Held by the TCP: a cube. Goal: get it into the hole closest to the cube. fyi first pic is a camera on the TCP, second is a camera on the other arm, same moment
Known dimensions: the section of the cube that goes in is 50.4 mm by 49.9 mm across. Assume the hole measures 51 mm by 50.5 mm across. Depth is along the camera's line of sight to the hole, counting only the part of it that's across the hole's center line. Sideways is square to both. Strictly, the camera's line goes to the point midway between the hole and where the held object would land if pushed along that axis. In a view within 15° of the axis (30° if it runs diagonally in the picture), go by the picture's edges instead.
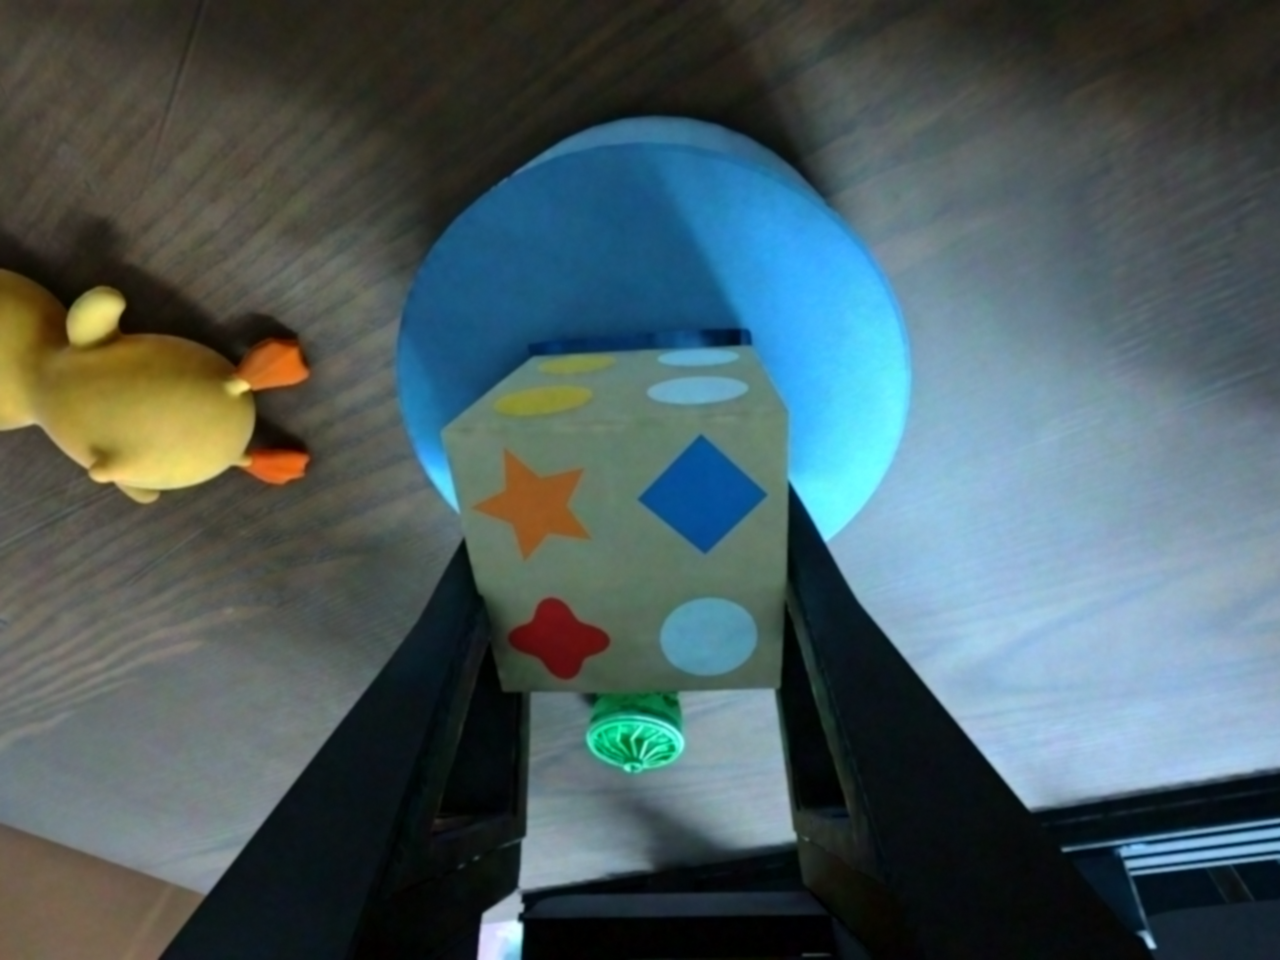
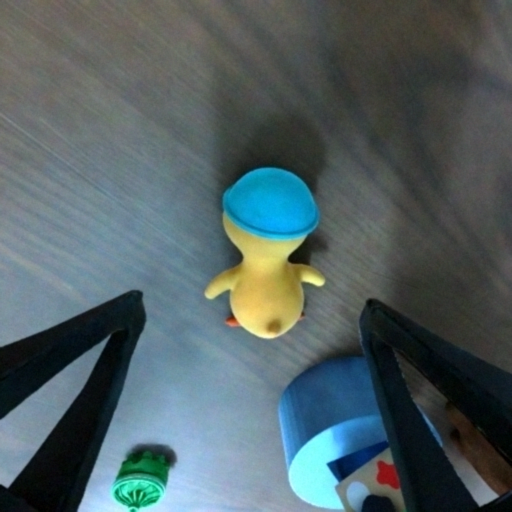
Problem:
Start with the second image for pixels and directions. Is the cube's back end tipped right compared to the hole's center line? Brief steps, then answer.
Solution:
Leading end at (369, 480)
10 mm back along its center line: (379, 496)
If it were straight, that would be at (376, 497)
The difference has a component of 3.1 px right
At about 1.39 px/mm, that's 3.1 / 1.39 = 2.2 mm
Its back end leans asin(2.2 / 10) = 13° that way, so its leading end points left
Final answer: yes
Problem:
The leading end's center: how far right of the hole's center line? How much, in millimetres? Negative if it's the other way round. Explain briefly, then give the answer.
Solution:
Leading end at (369, 480), hole at (365, 468)
Gap along the axis ≈ 7.7 mm
Pushed straight in, it lands at (364, 468)
Its miss has a component of 1.2 px left
Scale that way ≈ 1.27 px/mm
Offset = 1.2 / 1.27 = 0.9 mm
Final answer: -0.9
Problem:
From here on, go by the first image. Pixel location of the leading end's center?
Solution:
(646, 453)
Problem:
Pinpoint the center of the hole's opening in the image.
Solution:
(646, 432)
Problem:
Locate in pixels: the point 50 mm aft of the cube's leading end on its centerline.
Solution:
(627, 573)
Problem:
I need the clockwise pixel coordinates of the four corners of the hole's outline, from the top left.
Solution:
(525, 339), (754, 326), (747, 508), (563, 512)
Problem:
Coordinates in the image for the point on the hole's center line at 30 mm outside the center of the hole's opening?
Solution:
(638, 511)
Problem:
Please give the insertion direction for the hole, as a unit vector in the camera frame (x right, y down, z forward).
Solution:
[0.06, -0.61, 0.79]
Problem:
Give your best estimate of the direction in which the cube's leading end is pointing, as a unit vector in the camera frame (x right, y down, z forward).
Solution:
[0.07, -0.42, 0.91]
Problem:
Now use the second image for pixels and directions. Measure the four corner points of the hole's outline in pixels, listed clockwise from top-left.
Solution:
(325, 463), (388, 439), (404, 472), (346, 493)
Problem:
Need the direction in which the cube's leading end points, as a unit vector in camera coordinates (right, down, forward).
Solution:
[-0.27, -0.27, 0.92]
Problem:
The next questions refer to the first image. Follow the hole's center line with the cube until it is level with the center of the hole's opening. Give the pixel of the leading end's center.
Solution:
(647, 435)
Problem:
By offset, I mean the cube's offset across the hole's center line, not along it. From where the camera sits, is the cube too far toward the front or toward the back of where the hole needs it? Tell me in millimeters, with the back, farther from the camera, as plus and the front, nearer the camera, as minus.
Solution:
+0.9 mm
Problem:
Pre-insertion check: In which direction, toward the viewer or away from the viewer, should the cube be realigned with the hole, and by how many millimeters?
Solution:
Toward the viewer, 0.9 mm
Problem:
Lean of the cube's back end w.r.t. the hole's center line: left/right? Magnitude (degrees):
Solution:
left, 1°
